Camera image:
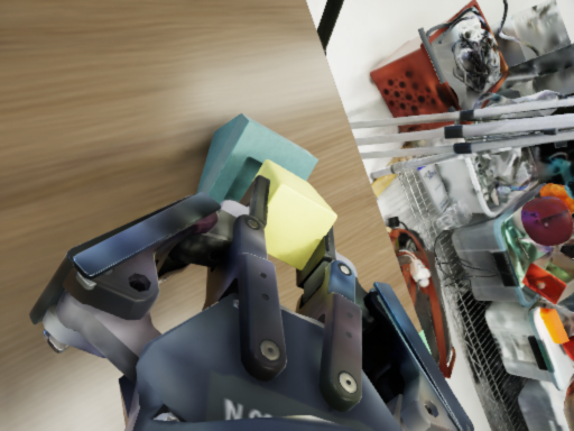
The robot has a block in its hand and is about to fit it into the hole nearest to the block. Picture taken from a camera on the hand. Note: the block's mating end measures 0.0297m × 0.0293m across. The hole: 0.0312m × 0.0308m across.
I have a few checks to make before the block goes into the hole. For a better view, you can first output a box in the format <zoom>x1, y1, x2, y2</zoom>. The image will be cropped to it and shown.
<zoom>150, 100, 350, 300</zoom>
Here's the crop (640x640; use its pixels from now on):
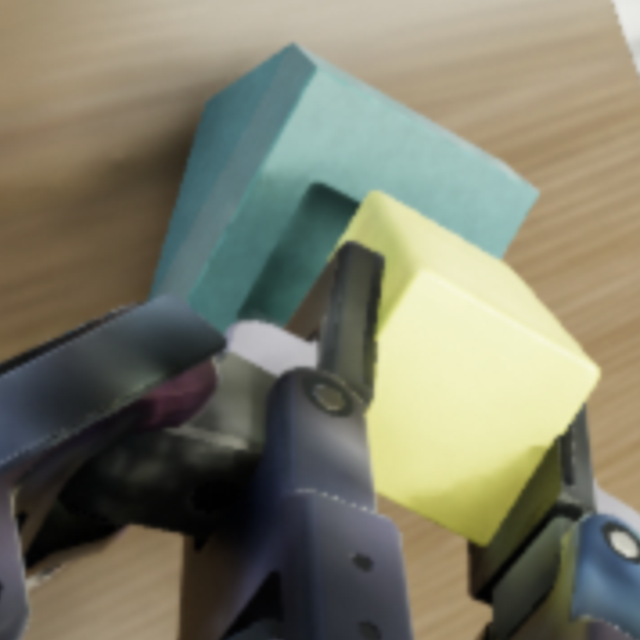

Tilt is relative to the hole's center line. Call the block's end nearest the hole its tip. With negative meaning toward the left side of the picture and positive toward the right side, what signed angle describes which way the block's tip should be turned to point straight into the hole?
-6°

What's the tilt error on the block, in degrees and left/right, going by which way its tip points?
6° right

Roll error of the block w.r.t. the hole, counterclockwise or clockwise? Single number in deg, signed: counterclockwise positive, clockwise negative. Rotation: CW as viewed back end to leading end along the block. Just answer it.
-1

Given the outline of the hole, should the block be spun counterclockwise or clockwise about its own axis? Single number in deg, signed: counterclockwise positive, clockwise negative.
1

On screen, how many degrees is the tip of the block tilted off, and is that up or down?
5°, down

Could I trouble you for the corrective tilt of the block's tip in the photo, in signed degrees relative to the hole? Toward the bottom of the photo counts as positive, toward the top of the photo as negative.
-5°

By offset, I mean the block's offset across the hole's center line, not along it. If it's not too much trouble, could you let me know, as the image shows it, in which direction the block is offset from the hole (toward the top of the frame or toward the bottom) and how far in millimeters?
Toward the top of the frame, 5.0 mm

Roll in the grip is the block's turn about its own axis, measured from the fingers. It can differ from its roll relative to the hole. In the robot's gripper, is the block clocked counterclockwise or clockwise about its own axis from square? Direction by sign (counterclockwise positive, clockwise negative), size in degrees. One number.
-1

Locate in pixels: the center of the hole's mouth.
[343, 286]

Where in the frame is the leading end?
[400, 302]

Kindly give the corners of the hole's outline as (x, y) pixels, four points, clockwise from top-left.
[313, 177], [452, 251], [371, 388], [232, 322]

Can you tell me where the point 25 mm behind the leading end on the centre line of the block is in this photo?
[419, 342]

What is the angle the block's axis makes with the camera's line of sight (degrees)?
16°

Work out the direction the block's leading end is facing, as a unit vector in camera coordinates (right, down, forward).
[-0.15, -0.30, 0.94]

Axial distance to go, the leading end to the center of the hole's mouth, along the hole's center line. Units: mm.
25.2 mm

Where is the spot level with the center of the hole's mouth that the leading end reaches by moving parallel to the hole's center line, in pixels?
[370, 259]

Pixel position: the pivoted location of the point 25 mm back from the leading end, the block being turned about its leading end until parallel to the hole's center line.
[435, 353]
